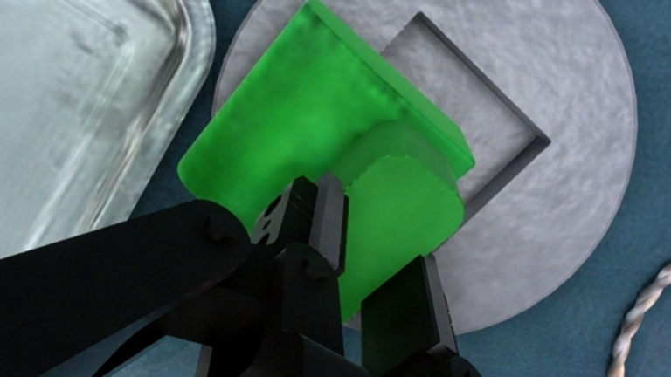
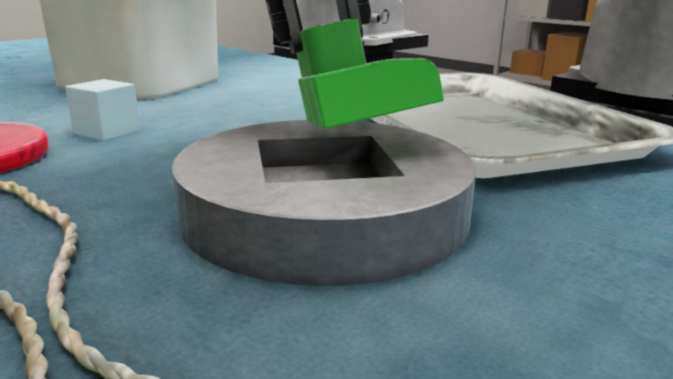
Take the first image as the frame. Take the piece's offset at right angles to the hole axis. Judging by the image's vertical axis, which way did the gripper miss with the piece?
Up
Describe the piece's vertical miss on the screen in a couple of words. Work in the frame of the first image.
Too far up
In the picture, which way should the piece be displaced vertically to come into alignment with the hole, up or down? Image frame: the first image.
Down
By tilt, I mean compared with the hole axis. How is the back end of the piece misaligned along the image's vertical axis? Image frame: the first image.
Tilted down
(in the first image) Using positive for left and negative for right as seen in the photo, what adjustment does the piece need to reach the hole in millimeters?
-33.4 mm
